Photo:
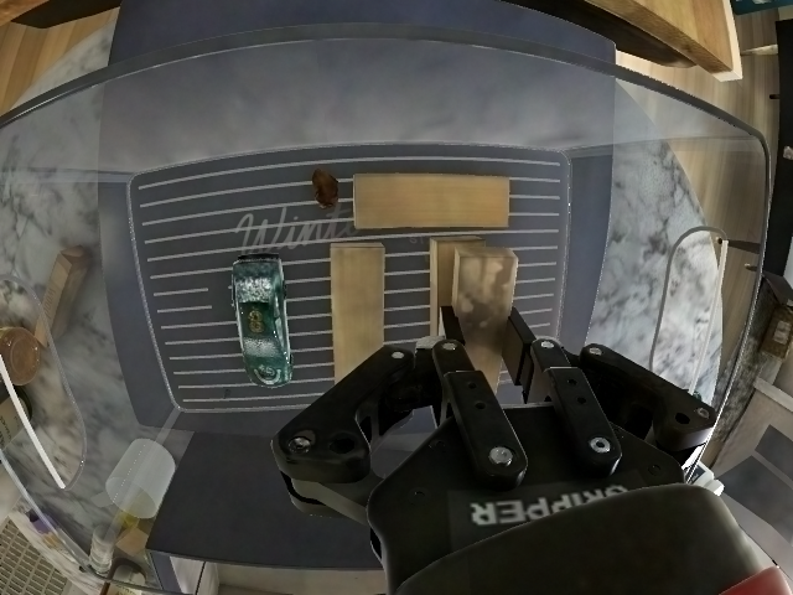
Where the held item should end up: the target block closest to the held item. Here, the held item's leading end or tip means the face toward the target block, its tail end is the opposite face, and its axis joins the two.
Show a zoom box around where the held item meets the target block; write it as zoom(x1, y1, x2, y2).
zoom(320, 160, 620, 460)
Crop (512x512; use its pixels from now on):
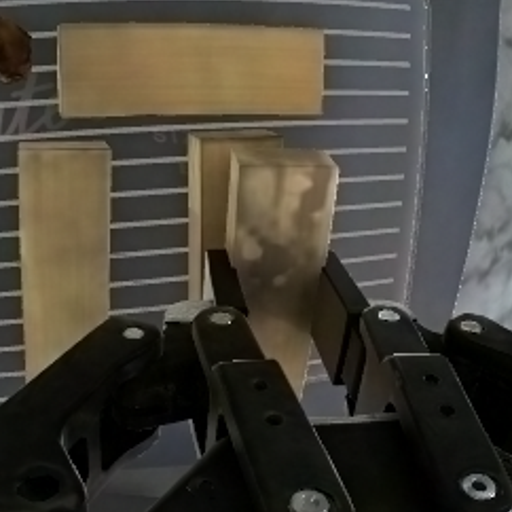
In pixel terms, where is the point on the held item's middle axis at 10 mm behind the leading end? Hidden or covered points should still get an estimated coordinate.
(272, 291)
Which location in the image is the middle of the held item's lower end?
(266, 273)
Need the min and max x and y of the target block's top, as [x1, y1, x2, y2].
[198, 134, 285, 378]
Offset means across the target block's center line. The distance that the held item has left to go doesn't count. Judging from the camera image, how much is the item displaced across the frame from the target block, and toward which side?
4.4 mm toward the right
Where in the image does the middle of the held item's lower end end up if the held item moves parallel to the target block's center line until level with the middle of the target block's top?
(254, 262)
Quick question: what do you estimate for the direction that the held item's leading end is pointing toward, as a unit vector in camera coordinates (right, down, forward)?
[0.02, -0.43, 0.90]
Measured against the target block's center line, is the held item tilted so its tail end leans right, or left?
left
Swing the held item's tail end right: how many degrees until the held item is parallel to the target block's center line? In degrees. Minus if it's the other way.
10
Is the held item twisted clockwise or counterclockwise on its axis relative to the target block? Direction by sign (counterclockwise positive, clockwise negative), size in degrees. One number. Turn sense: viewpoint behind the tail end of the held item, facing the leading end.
-1
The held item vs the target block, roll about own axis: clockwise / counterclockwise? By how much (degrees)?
1 deg clockwise
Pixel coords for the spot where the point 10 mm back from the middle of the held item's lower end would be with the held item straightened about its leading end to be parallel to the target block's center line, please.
(279, 286)
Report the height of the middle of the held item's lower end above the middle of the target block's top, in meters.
0.0093
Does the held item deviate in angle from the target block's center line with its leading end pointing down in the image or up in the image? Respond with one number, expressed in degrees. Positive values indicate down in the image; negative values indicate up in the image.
-8
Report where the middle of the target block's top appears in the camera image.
(241, 263)
